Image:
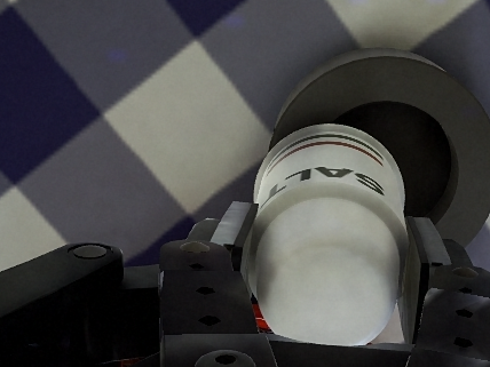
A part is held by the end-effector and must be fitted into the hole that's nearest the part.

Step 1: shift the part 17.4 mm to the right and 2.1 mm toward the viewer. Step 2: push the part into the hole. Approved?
Yes. It's already straight, so go ahead.

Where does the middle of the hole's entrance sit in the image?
[383, 176]

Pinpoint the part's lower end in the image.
[329, 196]

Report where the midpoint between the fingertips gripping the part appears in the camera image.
[327, 243]

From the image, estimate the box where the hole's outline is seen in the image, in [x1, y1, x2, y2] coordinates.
[308, 101, 458, 245]

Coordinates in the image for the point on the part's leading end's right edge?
[402, 182]

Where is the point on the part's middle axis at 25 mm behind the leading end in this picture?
[328, 224]

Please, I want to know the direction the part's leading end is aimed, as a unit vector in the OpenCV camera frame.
[0.00, -0.32, 0.95]

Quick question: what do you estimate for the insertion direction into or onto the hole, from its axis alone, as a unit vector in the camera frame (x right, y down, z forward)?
[-0.02, -0.32, 0.95]

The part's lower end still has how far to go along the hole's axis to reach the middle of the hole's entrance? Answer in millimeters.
3.2 mm

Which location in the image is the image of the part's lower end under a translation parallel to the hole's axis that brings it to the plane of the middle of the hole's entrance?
[329, 193]

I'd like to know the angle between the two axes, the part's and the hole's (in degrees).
1.5
